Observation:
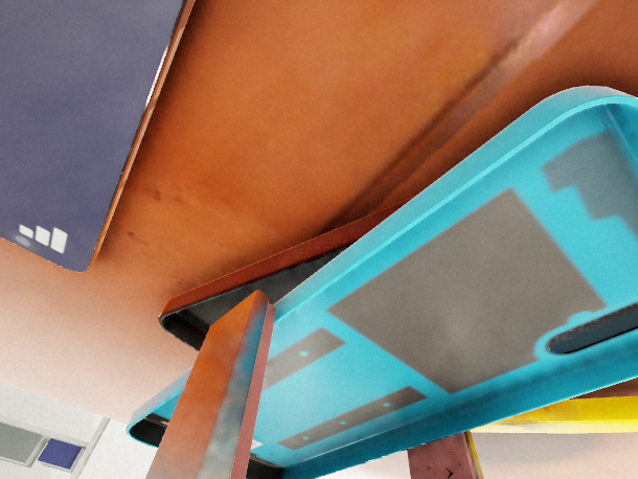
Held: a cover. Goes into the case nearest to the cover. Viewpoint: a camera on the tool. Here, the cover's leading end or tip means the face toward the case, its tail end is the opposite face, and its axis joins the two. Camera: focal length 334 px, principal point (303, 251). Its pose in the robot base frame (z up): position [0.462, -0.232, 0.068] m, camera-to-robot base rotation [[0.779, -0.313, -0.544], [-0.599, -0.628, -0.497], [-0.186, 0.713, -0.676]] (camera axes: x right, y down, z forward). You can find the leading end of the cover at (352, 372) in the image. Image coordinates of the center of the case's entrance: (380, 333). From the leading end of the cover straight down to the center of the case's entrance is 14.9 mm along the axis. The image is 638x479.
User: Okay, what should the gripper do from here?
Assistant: Swing the cover's tail end 8 degrees to the left and 7 degrees further from the camera, pivoting on its leading end. Turn it 11 degrees clockwise, as seen from its tail end. Move the cover 8.2 mm to the right. Then slide it straight in.

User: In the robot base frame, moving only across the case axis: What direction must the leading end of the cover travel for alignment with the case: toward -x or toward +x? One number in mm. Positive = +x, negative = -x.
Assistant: 7.0

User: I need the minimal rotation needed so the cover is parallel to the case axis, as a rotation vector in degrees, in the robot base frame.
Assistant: [2, -11, 0]

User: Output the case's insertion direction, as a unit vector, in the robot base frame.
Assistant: [0.00, 0.00, -1.00]
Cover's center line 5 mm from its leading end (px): (353, 388)
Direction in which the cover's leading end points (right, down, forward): [0.06, -0.63, 0.78]
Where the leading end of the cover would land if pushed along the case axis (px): (356, 330)
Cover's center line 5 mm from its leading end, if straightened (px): (350, 388)
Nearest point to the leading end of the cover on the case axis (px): (379, 376)
